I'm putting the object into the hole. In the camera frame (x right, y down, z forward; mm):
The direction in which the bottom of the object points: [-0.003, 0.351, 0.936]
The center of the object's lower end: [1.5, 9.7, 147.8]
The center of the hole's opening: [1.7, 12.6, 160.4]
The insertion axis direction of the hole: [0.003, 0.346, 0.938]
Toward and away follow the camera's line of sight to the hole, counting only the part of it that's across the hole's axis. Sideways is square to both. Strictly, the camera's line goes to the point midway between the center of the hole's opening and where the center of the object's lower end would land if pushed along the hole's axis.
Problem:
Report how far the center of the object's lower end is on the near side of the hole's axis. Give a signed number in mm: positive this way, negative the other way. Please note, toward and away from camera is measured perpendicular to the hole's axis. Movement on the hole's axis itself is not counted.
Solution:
1.7

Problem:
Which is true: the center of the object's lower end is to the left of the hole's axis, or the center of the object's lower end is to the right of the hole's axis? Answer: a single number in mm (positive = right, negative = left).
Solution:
-0.1

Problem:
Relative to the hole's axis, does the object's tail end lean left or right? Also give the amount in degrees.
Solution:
0 degrees
